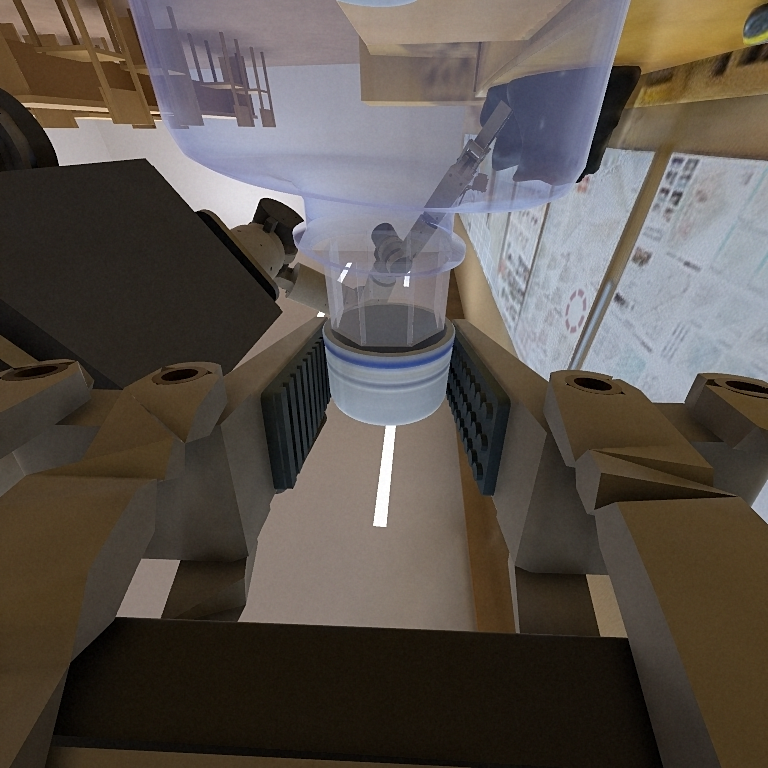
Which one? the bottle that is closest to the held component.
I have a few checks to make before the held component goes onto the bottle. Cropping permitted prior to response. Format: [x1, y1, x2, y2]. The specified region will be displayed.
[290, 250, 490, 450]
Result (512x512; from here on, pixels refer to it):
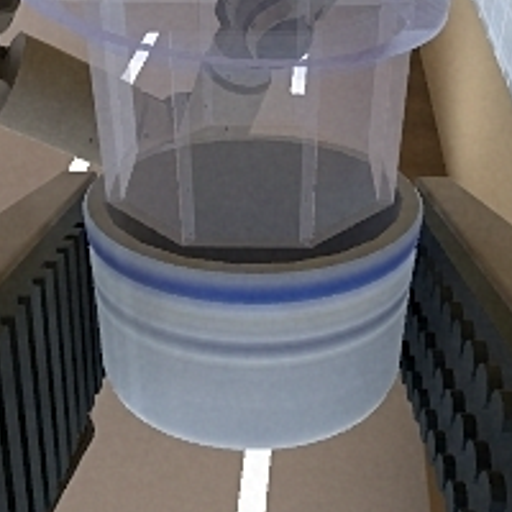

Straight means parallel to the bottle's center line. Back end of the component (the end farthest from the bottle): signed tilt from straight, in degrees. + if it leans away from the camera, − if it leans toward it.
-4°

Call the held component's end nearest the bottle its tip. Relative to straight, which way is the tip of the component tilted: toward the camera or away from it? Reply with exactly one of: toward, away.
away

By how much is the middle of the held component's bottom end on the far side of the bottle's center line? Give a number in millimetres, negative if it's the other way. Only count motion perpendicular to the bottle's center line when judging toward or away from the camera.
1.6

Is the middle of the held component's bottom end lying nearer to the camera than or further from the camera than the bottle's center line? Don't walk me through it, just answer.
further
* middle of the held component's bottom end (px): (252, 192)
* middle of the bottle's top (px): (252, 175)
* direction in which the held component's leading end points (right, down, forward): [0.00, -0.83, -0.56]
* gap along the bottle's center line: 2.6 mm
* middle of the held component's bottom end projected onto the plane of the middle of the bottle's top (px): (252, 168)
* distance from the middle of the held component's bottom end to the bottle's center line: 1.6 mm
